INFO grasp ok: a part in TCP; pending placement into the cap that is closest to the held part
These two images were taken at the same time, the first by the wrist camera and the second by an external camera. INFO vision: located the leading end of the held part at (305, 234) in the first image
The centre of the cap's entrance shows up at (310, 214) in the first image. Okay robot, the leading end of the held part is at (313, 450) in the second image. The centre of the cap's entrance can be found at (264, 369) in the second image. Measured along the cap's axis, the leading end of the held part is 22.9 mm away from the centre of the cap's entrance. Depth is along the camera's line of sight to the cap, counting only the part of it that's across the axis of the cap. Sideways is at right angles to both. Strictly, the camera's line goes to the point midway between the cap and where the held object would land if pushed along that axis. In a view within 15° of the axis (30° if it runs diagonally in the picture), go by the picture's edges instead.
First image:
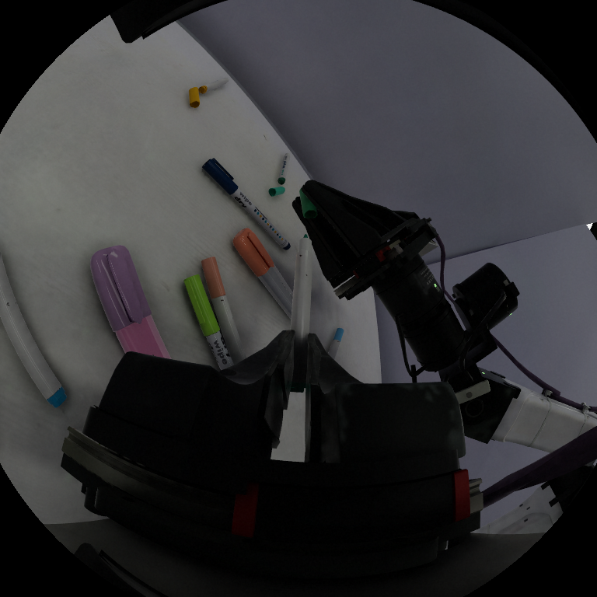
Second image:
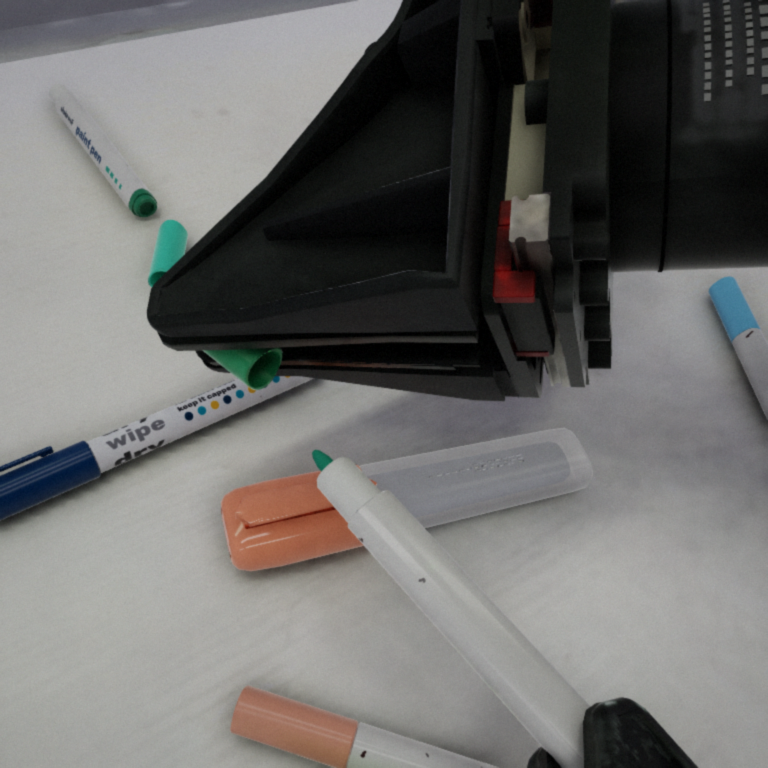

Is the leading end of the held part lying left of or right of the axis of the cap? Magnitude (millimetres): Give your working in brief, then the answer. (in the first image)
Leading end at (305, 234), cap at (310, 214)
Gap along the axis ≈ 22.9 mm
Pushed straight in, it lands at (302, 212)
Its miss has a component of 7.9 px left
Scale that way ≈ 1.23 px/mm
Offset = 7.9 / 1.23 = 6.4 mm
So: left, 6.4 mm

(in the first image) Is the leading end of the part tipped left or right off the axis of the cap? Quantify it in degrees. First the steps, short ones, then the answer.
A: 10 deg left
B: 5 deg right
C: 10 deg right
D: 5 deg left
Leading end at (305, 234)
50 mm back along its center line: (302, 295)
If it were straight, that would be at (315, 295)
The difference has a component of 13.0 px left
At about 1.52 px/mm, that's 13.0 / 1.52 = 8.6 mm
Its tail end leans asin(8.6 / 50) = 10° that way, so its leading end points right
So: C

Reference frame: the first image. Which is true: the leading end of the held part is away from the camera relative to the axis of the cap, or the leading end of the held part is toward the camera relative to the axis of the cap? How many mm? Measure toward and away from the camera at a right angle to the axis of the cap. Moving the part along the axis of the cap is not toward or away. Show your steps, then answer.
The first image: leading end at (305, 234), cap at (310, 214)
The second image: leading end at (313, 450), cap at (264, 369)
Let g be the gap along the axis, d the offset away from the first image's camera, and s the offset to the right in the first image
s ≈ -6.4 mm
In the first image it looks 14.3 mm out along the axis: 0.75 g + 0.66 d + 0.01 s = 14.3
In the second image it looks 7.6 mm across the axis (down is positive): -0.58 d - 0.82 s = 7.6
Solving: g = 22.7 mm, d = -4.1 mm
So: toward, 4.1 mm
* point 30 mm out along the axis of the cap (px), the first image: (316, 243)
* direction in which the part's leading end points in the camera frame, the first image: [0.06, -0.93, 0.37]
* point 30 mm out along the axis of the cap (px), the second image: (357, 440)
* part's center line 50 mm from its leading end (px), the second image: (472, 625)
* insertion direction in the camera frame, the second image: [-0.74, -0.53, 0.41]
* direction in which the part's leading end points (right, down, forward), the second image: [-0.66, -0.66, 0.35]
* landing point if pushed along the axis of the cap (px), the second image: (244, 395)
